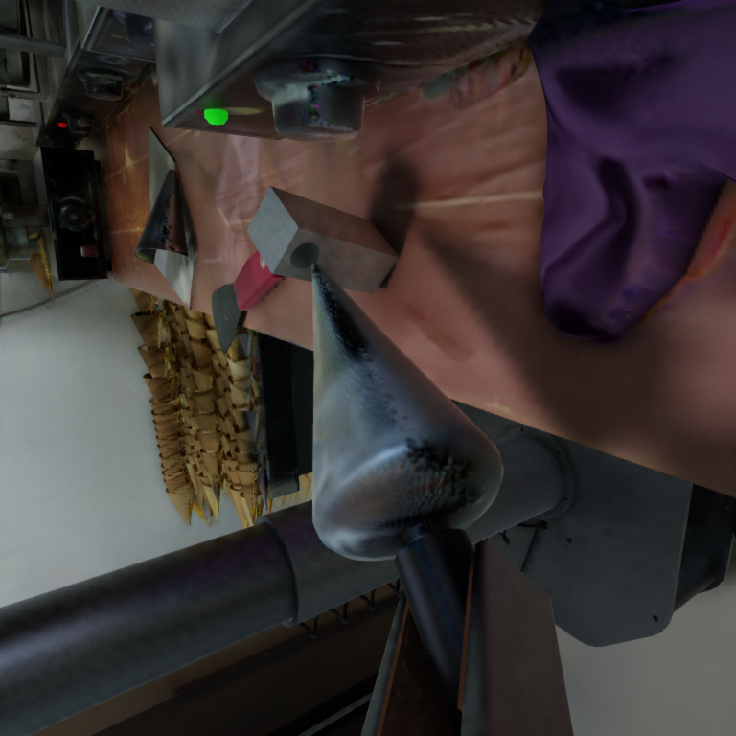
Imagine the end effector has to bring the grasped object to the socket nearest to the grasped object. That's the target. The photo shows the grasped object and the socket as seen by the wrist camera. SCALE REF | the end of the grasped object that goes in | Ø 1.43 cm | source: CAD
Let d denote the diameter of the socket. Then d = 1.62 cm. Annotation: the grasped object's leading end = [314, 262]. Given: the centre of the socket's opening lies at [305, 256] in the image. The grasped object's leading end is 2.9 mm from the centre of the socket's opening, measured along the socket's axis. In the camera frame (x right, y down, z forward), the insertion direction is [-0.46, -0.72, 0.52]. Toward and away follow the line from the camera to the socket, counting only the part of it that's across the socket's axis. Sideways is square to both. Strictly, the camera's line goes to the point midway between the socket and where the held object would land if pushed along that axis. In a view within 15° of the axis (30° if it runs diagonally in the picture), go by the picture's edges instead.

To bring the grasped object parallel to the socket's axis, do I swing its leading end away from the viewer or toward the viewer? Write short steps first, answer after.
Leading end at [314, 262]
50 mm back along its center line: [340, 325]
If it were straight, that would be at [358, 328]
The difference has a component of 11.6 px toward the viewer
At about 1.29 px/mm, that's 11.6 / 1.29 = 9.0 mm
Its back end leans asin(9.0 / 50) = 10° that way, so its leading end points away from the viewer
Answer: toward
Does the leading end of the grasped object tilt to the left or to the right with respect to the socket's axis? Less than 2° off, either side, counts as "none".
right
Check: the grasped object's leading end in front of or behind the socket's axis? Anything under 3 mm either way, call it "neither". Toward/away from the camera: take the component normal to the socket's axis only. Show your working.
Leading end at [314, 262], socket at [305, 256]
Gap along the axis ≈ 2.9 mm
Pushed straight in, it lands at [312, 259]
Its miss has a component of 6.8 px away from the viewer
Scale that way ≈ 1.41 px/mm
Offset = 6.8 / 1.41 = 4.8 mm
Answer: behind
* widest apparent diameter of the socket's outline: 32 px
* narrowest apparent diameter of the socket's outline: 23 px
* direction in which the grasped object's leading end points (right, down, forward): [-0.30, -0.69, 0.66]
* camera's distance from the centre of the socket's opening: 27.2 cm
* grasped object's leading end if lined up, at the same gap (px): [307, 259]
